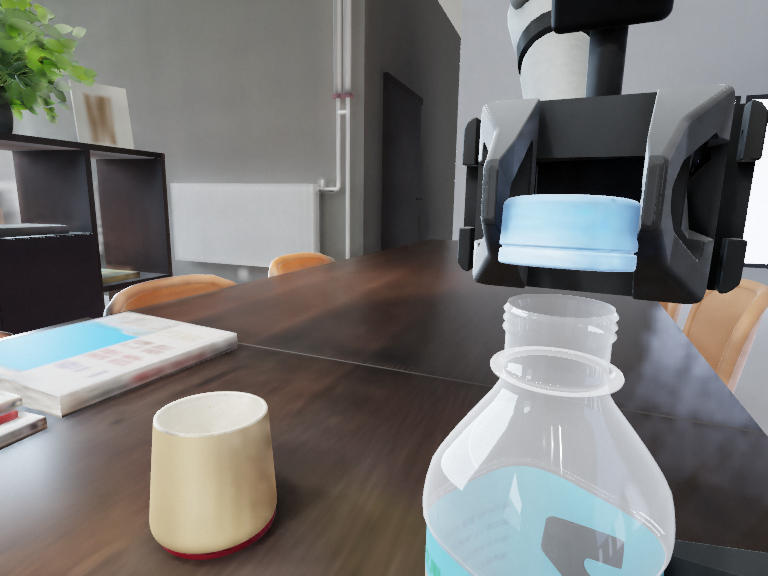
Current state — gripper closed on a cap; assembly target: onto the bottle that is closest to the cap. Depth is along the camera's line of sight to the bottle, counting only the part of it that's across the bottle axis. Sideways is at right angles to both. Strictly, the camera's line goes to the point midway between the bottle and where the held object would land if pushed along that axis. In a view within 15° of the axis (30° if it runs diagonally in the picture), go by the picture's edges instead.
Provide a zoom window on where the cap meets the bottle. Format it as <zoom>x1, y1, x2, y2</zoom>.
<zoom>480, 140, 700, 360</zoom>
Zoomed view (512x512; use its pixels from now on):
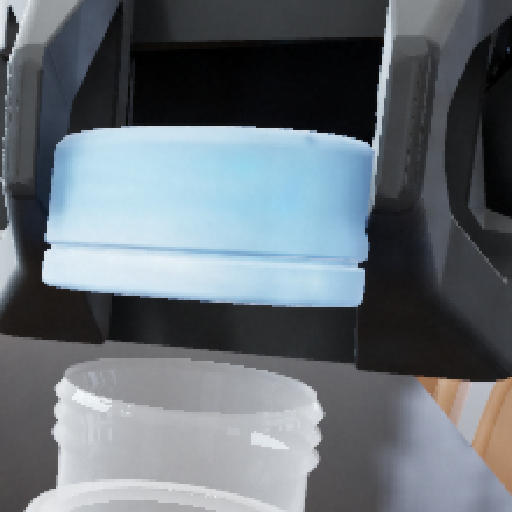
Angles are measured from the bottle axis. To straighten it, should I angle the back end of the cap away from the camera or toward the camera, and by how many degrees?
Toward the camera, 5 degrees
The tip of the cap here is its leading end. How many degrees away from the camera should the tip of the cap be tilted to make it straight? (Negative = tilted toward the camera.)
5°
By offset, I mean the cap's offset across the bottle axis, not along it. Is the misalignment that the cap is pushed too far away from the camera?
No
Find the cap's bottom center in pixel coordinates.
x=193, y=294
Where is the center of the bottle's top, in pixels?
x=185, y=387
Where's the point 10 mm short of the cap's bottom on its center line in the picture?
x=203, y=197
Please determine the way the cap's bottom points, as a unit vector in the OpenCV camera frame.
[-0.06, 0.99, 0.11]
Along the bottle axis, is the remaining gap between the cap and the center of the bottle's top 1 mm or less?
No
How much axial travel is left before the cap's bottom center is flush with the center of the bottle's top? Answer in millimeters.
10 mm
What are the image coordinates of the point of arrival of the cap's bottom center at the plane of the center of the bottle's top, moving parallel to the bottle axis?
x=185, y=392
